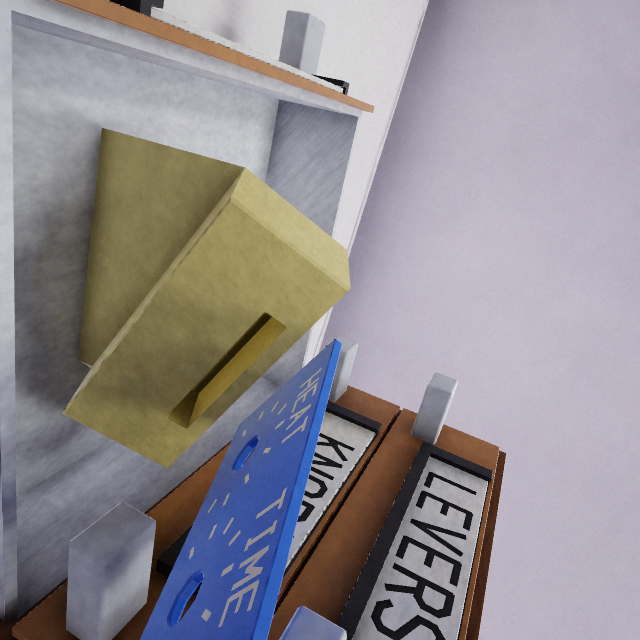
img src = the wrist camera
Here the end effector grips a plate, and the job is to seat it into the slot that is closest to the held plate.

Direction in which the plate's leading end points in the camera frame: [0.17, -0.50, 0.85]

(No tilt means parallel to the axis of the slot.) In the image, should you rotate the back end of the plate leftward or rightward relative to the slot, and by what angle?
Rightward, 9.6°

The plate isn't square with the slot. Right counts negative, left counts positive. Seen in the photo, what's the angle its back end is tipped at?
9.6°
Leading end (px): [287, 387]

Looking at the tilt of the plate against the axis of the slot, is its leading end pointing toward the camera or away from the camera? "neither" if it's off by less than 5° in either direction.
neither
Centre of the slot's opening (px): [222, 375]
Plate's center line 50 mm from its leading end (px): [240, 510]
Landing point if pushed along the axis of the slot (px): [287, 381]
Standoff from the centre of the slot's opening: 3 mm

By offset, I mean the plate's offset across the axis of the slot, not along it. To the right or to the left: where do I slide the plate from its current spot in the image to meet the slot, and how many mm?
To the left, 22 mm
